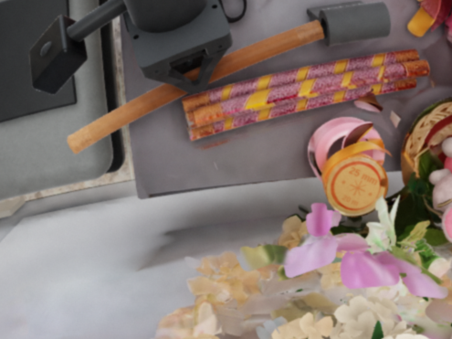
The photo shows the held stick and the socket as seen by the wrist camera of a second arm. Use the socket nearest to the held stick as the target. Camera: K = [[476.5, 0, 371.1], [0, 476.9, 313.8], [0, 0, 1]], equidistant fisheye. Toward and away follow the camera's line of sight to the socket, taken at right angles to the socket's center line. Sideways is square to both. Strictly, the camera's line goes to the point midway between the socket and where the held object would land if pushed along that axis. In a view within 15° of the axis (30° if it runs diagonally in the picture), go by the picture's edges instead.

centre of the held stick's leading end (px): (320, 28)

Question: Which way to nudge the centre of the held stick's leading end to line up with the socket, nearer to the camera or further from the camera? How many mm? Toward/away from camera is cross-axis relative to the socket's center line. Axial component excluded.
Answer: Hard to tell from this view: probably between 1.0 mm nearer and 15.0 mm further. I'd look again from closer, or from another side.
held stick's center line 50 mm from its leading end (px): (267, 48)
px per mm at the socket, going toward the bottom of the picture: 1.1
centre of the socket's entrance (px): (324, 28)
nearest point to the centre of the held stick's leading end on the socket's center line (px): (319, 29)
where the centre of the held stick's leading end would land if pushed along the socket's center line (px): (325, 27)
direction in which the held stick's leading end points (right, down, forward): [0.91, -0.41, 0.08]
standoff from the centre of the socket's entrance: 4.2 mm

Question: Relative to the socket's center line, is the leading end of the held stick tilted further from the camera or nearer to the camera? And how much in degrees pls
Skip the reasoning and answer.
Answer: nearer, 1°
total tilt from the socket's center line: 9°
